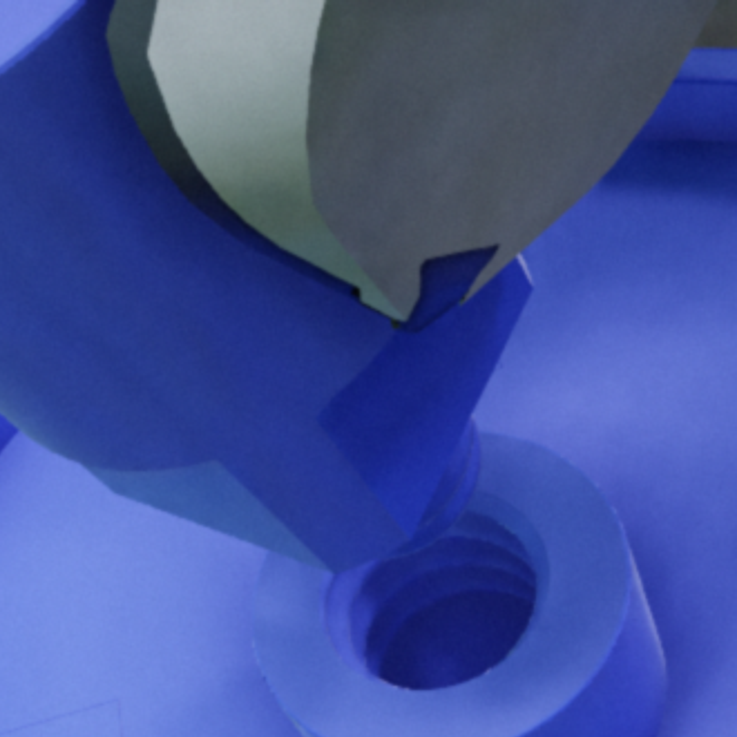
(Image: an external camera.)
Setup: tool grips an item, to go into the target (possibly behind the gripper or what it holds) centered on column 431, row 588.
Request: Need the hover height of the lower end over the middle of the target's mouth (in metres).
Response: 0.0177 m
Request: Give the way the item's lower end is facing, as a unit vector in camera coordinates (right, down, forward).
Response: [0.47, 0.42, 0.78]
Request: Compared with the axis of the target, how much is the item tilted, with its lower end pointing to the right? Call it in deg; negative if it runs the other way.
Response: +6.3
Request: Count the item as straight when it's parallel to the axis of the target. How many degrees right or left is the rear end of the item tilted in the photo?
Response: 6.3° left.
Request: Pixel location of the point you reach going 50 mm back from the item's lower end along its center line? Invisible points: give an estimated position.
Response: (189,228)
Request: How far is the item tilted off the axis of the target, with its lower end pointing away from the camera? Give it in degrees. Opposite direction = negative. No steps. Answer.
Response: +6.9
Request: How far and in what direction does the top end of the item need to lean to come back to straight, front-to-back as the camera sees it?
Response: 6.9° away from the camera
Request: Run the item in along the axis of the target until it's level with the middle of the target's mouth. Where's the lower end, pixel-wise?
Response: (439,572)
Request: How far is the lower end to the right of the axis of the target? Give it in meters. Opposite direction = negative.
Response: +0.0015
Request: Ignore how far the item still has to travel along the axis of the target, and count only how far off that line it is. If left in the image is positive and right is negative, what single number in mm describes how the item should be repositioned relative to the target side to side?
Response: +1.5 mm
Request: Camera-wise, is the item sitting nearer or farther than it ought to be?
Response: farther
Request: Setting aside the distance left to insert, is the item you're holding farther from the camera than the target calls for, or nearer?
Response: Farther
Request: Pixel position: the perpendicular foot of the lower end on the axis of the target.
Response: (387,502)
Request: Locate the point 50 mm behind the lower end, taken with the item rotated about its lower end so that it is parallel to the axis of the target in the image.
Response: (225,148)
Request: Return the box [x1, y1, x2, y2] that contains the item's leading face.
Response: [316, 411, 477, 564]
